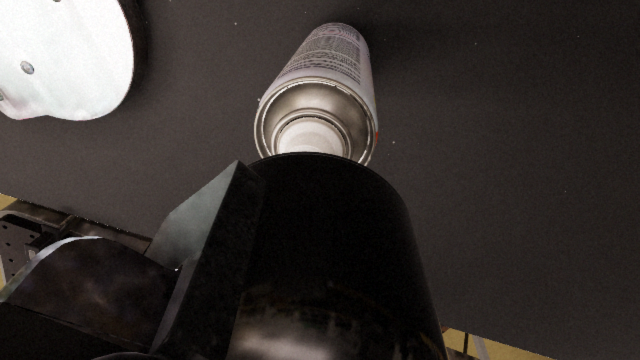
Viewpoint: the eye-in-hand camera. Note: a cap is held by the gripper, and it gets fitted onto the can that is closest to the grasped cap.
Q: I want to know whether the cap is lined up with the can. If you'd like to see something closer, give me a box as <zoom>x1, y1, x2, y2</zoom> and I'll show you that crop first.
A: <zoom>140, 40, 460, 360</zoom>
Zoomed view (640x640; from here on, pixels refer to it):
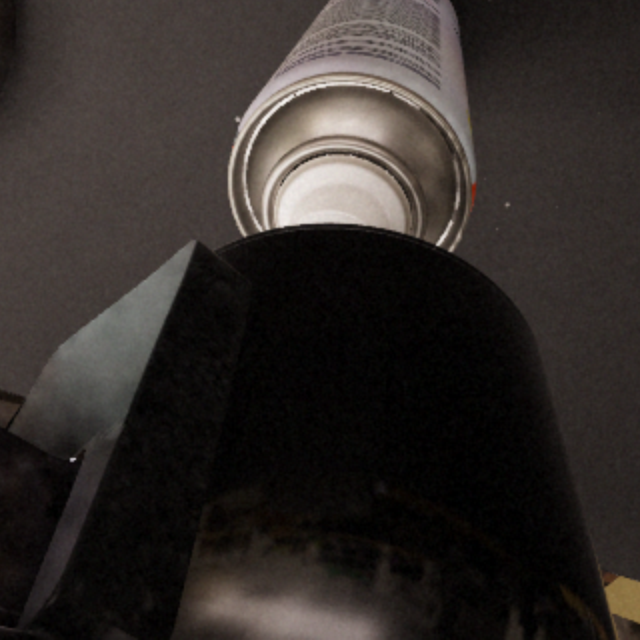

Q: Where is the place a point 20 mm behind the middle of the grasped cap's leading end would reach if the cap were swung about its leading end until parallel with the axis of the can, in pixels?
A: (314, 535)

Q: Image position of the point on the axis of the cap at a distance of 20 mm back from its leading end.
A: (324, 535)

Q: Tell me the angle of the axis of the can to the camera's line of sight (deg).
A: 32

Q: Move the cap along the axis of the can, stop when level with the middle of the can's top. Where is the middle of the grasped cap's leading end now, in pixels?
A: (363, 262)

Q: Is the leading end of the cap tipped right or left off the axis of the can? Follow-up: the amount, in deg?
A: 3° left

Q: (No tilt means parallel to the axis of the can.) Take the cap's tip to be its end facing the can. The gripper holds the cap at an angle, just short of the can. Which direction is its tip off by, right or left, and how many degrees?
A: Left, 3 degrees

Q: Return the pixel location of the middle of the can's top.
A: (332, 256)

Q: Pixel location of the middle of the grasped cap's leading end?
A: (338, 402)

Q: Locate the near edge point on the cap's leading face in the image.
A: (381, 226)

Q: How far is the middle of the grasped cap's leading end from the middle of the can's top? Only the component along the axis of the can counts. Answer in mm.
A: 35.3 mm

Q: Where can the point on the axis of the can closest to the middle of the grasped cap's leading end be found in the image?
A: (296, 394)

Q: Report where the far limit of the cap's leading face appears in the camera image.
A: (307, 529)

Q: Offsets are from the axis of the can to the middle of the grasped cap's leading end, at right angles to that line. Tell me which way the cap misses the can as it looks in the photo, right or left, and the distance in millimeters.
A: Right, 5.5 millimeters

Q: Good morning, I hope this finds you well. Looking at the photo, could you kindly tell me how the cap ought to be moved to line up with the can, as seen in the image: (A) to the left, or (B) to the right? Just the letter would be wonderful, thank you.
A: A

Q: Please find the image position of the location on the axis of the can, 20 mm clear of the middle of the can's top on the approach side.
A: (315, 324)

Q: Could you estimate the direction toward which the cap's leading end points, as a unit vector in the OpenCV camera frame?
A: [0.04, -0.54, 0.84]
